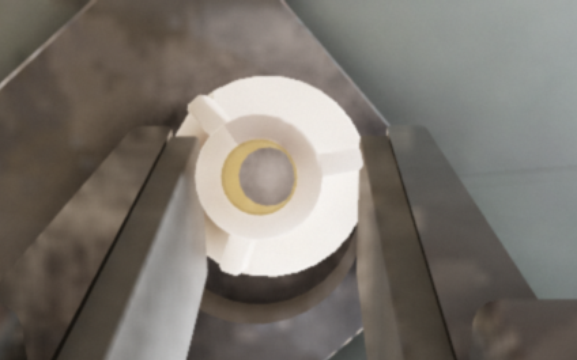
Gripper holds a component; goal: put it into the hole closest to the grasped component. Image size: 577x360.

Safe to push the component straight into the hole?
No. Tilt the component's tail end 3.8° down in the image, pivoting on its leading end. Shift the component 2.0 mm left and 5.5 mm down in the image. Then guide it straight in.
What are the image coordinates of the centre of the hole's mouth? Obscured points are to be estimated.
[254, 217]
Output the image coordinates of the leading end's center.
[268, 176]
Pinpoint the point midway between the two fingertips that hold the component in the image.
[280, 205]
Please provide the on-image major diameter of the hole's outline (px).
219 px
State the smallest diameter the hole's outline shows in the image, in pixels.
215 px
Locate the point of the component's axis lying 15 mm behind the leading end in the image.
[260, 177]
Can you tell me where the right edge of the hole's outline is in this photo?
[364, 217]
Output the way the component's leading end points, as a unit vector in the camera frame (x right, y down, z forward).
[0.00, -0.06, 1.00]
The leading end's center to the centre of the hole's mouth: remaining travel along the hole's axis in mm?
Unclear when looking along the axis: roughly 0 to 9 mm. A look from the side would settle it.
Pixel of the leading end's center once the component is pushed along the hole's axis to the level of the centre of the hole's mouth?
[270, 174]
